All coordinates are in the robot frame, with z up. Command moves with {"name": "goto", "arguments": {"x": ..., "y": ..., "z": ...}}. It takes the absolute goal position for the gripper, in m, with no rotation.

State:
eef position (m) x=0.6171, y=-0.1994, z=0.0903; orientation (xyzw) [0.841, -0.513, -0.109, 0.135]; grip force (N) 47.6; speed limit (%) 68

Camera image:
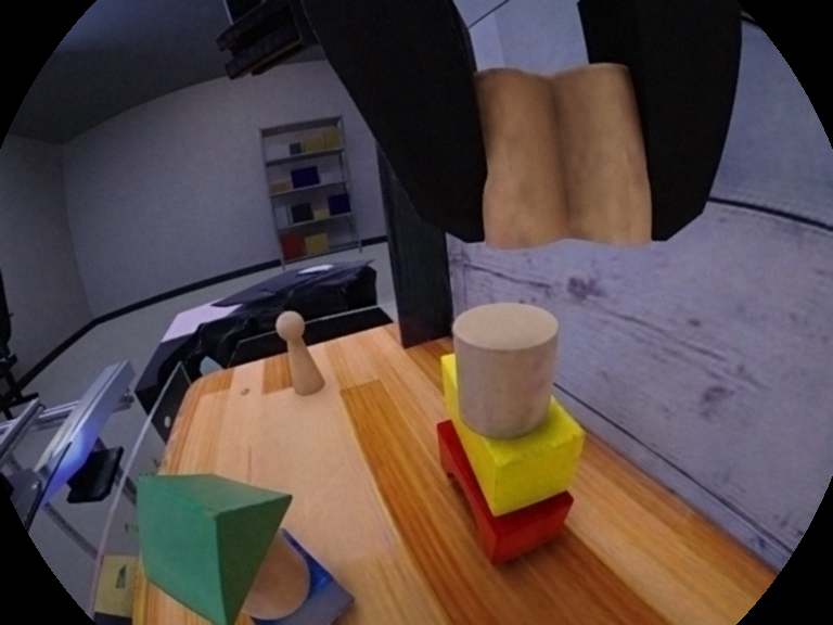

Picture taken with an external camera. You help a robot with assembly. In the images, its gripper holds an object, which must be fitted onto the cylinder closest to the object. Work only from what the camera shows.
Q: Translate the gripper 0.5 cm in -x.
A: {"name": "goto", "arguments": {"x": 0.6121, "y": -0.1994, "z": 0.0903}}

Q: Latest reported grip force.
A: 47.6 N

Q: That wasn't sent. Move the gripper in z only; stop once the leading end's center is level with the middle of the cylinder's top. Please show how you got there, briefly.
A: Now at x=0.6171, y=-0.1994, z=0.0903
Move by x=0.0000, y=0.0000, z=-0.0268
x: 0.6171 + 0.0000 = 0.6171
y: -0.1994 + 0.0000 = -0.1994
z: 0.0903 - 0.0268 = 0.0635
Answer: {"name": "goto", "arguments": {"x": 0.6171, "y": -0.1994, "z": 0.0635}}
